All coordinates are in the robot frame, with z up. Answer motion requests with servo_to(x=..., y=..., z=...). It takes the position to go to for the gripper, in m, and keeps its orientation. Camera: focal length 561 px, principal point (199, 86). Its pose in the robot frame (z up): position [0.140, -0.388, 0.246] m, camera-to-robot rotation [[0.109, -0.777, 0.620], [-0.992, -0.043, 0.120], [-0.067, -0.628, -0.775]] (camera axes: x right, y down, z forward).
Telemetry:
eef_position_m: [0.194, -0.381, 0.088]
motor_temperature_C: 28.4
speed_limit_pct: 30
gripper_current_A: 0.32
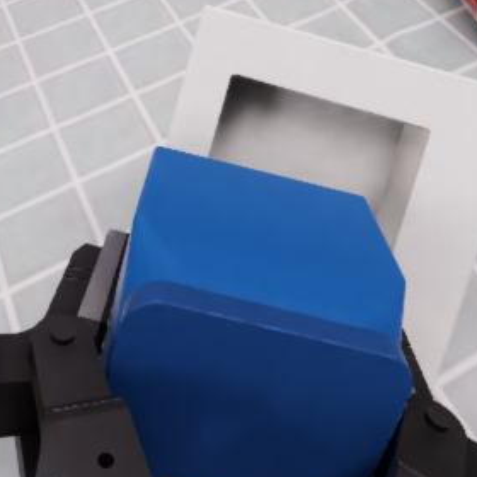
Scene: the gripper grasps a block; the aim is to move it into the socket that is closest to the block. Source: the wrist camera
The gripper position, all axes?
[0.194, -0.381, 0.088]
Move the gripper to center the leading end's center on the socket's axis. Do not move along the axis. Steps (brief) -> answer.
Now at [0.194, -0.381, 0.088]
Move by [0.014, -0.021, 0.010]
x: 0.194 + 0.014 = 0.208
y: -0.381 - 0.021 = -0.402
z: 0.088 + 0.010 = 0.098
So: servo_to(x=0.208, y=-0.402, z=0.098)
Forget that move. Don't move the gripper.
servo_to(x=0.194, y=-0.381, z=0.088)
